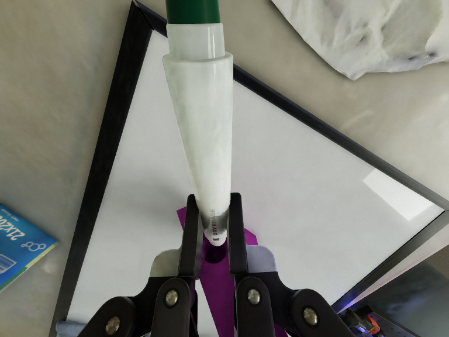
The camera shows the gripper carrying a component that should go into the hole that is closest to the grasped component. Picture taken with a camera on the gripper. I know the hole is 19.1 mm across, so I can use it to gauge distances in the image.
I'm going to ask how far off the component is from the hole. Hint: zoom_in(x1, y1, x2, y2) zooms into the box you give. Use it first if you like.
zoom_in(140, 160, 260, 280)
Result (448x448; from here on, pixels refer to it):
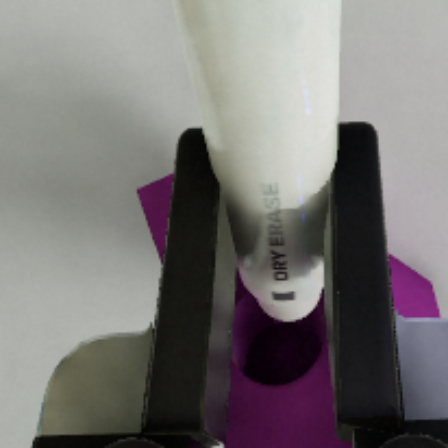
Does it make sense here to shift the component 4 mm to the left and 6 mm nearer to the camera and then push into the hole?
Yes. It's already straight, so go ahead.
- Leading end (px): [288, 288]
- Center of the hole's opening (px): [276, 329]
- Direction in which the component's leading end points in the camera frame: [0.01, 0.71, 0.70]
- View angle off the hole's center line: 17°
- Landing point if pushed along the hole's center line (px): [289, 291]
